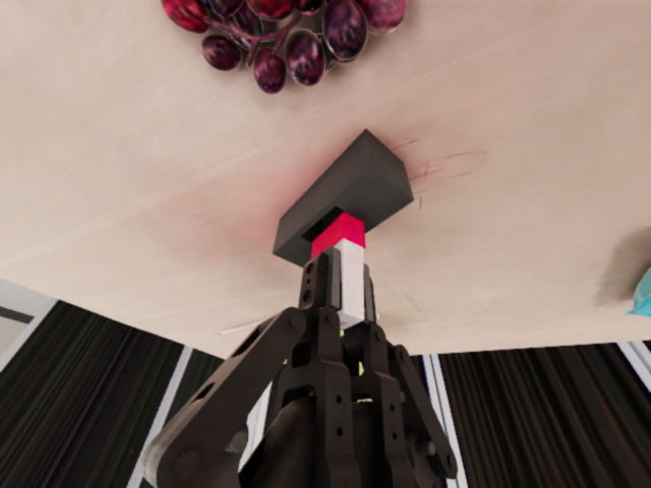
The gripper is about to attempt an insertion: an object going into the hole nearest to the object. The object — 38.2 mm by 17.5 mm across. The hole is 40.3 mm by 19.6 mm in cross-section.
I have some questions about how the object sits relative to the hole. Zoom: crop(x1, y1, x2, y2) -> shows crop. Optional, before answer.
crop(270, 160, 400, 290)
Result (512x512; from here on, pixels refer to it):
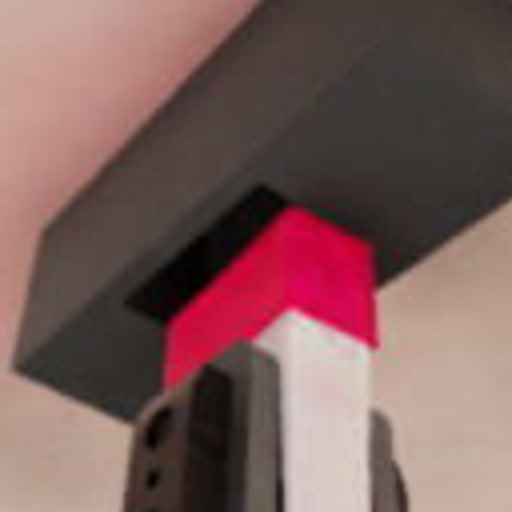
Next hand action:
Turn the object 5.5 deg clockwise, as seen from its back end. Shift the object 6.7 mm to the left. Then slide it straight in.
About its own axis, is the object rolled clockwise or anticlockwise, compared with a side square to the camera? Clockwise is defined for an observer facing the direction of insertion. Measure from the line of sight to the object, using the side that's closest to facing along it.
clockwise
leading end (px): (265, 286)
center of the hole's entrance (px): (228, 272)
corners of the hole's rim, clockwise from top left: (120, 303), (260, 181), (348, 238), (203, 346)
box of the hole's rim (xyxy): [120, 181, 348, 346]
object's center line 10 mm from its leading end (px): (265, 331)
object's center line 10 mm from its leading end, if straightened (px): (265, 330)
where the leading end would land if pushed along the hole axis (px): (266, 273)
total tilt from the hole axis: 1.0 deg
